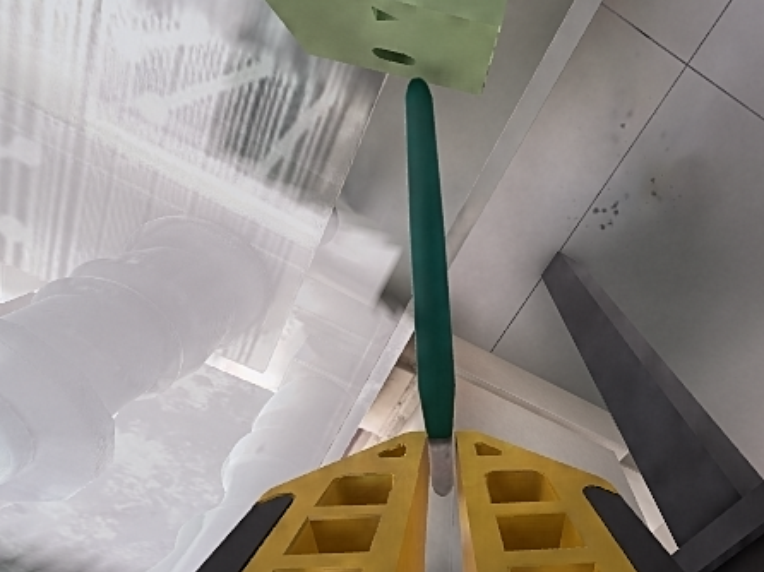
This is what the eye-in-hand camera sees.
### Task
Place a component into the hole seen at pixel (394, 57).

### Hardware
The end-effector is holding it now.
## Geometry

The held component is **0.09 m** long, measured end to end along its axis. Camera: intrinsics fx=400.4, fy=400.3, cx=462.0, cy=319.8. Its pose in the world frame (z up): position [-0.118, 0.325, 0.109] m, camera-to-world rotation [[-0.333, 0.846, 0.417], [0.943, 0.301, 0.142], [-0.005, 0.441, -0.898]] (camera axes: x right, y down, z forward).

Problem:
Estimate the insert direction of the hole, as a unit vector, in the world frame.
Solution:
[-0.96, -0.13, -0.23]
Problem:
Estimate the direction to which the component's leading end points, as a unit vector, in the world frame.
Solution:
[-0.90, -0.37, -0.21]
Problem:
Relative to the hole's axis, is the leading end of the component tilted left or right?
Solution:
Left
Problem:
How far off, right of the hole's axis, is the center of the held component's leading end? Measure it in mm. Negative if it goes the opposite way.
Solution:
4.7
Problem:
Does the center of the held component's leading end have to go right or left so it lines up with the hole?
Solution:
Left
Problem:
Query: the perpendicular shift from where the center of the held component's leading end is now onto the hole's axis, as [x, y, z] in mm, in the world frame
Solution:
[-0.2, -4.3, 3.3]
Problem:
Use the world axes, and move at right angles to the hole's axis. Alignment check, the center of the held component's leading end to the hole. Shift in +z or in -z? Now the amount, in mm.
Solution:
3.3 mm +z
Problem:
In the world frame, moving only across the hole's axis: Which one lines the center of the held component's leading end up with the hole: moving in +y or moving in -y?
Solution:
-y
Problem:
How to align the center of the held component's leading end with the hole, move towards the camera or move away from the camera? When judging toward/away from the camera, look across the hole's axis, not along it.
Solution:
Towards
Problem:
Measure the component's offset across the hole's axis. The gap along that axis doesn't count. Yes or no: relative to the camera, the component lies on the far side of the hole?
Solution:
Yes
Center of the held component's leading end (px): [417, 79]
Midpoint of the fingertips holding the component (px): [440, 446]
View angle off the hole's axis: 71.6°
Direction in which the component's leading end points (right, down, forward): [-0.05, -0.97, -0.24]
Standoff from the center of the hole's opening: 1.7 mm
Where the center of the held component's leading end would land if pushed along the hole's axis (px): [419, 70]
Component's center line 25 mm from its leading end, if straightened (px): [395, 214]
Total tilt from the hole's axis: 14.2°
